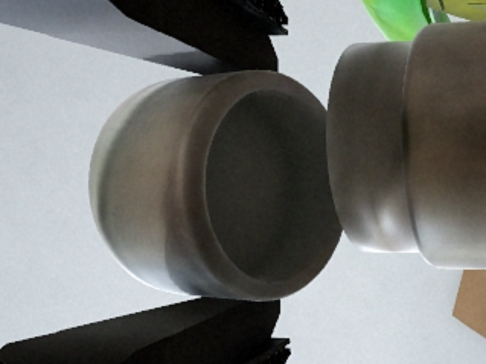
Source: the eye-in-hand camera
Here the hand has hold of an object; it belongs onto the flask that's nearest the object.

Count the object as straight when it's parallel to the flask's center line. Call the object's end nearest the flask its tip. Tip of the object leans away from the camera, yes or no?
No
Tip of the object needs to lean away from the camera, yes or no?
Yes
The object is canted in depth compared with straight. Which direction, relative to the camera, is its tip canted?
Toward the camera
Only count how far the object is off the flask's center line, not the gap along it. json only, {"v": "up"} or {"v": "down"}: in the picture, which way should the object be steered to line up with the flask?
{"v": "up"}
